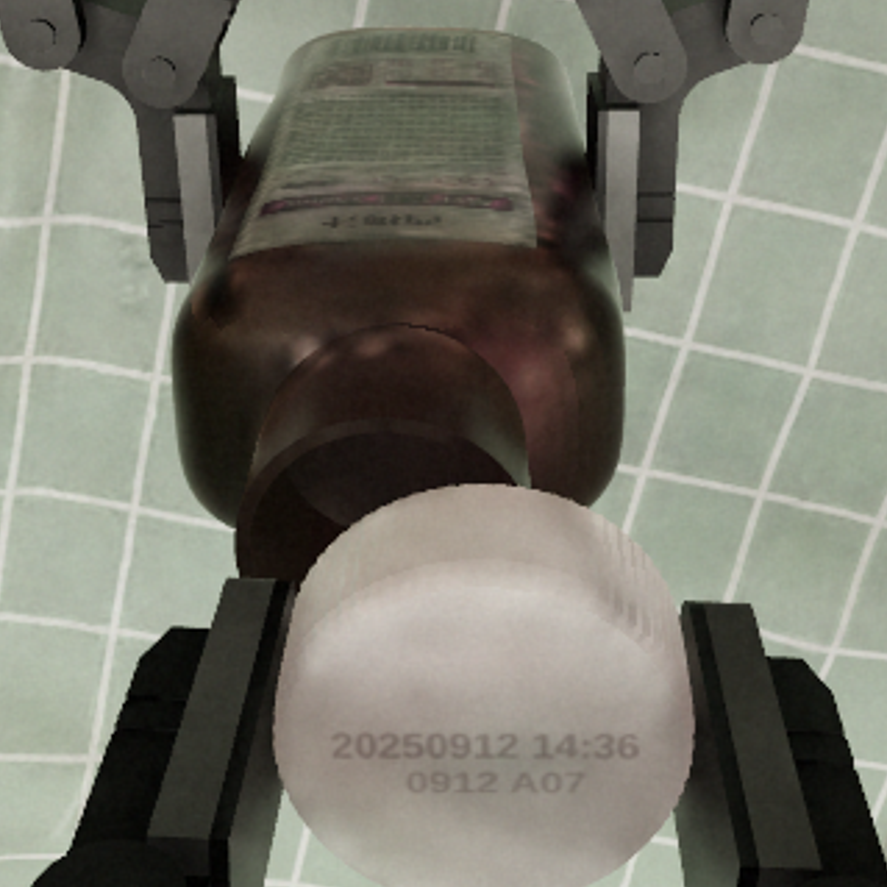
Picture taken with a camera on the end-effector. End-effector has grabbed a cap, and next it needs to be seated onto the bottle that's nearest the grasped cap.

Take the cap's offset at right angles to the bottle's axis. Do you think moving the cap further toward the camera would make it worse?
No
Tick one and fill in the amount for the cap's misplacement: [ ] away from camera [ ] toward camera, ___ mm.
Away from camera, 2 mm
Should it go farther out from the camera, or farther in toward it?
Farther in toward the camera, 2 mm.
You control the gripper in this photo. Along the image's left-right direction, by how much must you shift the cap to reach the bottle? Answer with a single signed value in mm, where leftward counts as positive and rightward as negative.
+11 mm
